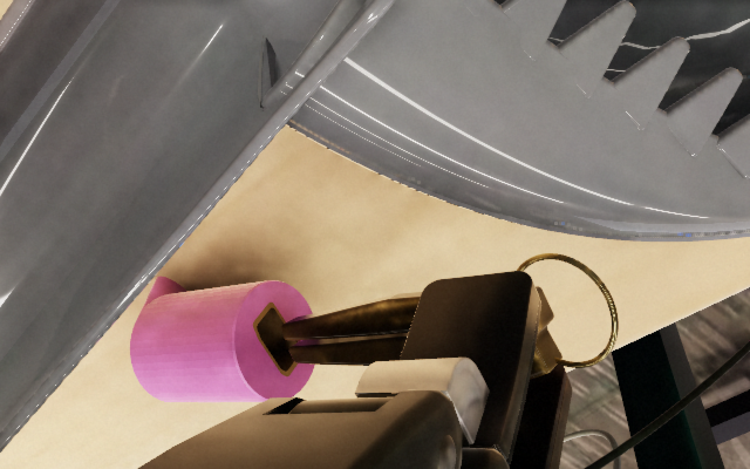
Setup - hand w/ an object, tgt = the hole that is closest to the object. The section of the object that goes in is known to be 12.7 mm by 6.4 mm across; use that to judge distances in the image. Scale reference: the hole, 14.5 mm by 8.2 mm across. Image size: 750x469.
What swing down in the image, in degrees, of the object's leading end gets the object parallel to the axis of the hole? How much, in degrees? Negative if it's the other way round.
0.9

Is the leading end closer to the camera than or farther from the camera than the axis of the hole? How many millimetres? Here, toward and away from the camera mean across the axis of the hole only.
2 mm farther

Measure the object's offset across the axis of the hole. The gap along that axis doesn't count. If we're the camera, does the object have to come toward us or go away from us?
toward us

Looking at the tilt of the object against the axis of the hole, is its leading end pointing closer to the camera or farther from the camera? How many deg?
0.5° farther

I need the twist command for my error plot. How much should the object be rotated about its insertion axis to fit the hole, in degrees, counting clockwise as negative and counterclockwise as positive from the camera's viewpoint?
21.8°

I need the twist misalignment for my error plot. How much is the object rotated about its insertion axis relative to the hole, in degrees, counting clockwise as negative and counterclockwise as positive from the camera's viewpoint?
-21.8°

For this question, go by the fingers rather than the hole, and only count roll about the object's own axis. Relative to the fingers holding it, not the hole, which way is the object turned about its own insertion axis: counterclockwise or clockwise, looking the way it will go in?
Clockwise

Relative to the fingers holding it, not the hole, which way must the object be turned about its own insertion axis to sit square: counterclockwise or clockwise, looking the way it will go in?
Counterclockwise
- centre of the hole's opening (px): (278, 340)
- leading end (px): (292, 338)
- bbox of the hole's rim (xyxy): [257, 308, 300, 371]
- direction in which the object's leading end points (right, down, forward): [-0.79, 0.12, 0.60]
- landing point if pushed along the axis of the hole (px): (285, 339)
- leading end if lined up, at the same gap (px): (285, 339)
